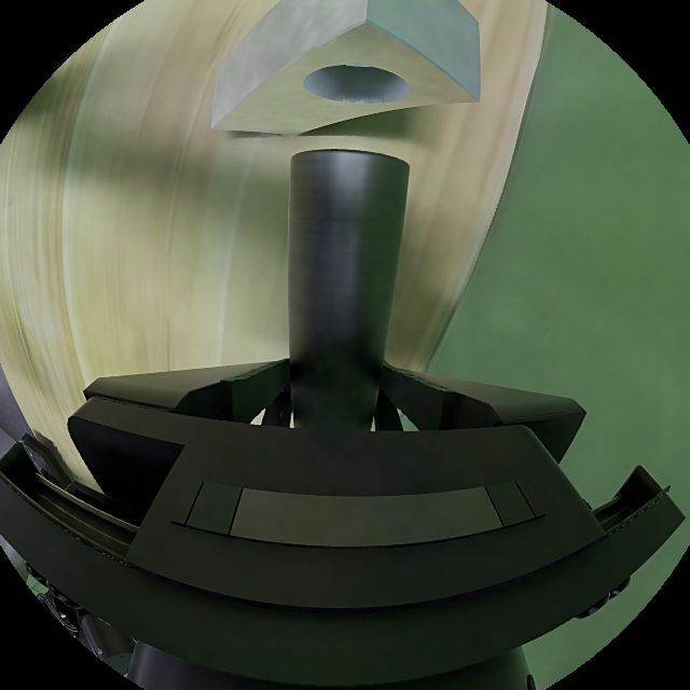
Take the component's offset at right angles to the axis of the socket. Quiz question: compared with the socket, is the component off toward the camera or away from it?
Toward it
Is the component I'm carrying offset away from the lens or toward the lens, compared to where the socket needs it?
It's offset toward the lens.
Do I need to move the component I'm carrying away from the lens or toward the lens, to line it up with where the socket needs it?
I need to move it away from the lens.
